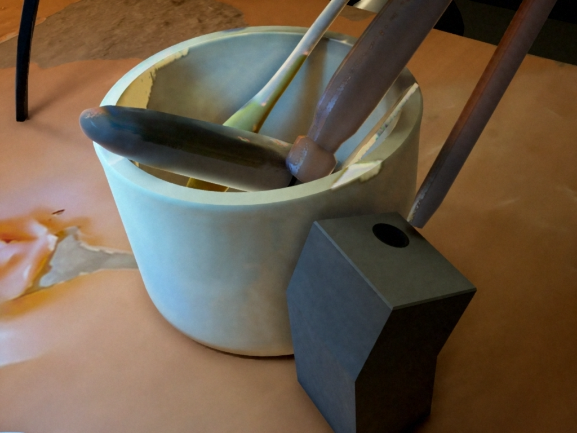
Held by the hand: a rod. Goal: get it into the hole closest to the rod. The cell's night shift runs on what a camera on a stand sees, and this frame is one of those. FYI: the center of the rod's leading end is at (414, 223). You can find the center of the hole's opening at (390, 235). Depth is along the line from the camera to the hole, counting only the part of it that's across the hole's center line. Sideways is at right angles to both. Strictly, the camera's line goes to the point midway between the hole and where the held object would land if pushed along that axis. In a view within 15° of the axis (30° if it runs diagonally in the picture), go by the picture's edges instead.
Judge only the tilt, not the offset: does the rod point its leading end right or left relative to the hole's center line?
left
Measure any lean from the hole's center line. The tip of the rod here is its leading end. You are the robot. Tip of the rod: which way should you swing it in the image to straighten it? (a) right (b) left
a
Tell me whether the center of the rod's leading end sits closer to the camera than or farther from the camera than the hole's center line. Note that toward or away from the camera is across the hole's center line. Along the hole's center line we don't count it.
farther
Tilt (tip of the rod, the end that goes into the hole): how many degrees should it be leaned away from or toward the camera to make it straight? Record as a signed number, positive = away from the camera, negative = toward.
11°
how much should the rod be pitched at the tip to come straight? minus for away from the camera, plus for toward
-11°
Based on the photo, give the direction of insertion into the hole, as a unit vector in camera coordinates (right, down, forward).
[-0.29, 0.80, 0.52]
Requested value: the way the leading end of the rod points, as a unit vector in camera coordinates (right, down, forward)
[-0.40, 0.84, 0.36]
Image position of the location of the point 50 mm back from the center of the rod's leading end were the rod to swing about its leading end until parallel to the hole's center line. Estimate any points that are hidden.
(502, 47)
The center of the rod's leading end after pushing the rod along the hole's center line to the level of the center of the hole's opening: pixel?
(411, 230)
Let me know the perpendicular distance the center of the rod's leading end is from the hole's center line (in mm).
8 mm
